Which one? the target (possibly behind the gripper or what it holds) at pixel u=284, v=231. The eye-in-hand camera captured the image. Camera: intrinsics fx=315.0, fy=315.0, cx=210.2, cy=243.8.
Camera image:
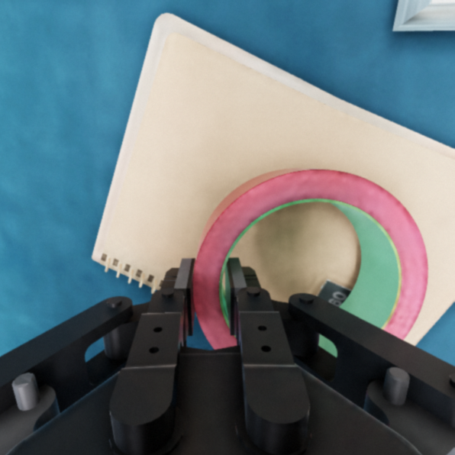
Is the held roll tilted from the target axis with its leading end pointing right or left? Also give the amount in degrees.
10.7° left
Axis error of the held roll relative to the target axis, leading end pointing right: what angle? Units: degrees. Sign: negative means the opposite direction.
-10.7
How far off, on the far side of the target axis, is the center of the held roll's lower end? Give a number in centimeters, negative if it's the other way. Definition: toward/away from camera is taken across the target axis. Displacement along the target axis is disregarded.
1.45
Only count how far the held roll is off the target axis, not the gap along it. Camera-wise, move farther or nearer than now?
Nearer
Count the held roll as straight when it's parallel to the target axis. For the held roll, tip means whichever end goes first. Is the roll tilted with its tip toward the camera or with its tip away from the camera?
It's tilted 5.0° with its tip away from the camera.
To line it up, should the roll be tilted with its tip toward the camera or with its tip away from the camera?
Tilt it 5.0° with its tip toward the camera.
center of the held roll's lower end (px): (290, 264)
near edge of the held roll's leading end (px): (274, 170)
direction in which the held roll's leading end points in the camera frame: [0.00, -0.25, 0.97]
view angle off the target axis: 19.2°
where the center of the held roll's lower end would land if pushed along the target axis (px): (288, 254)
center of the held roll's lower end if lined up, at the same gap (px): (285, 240)
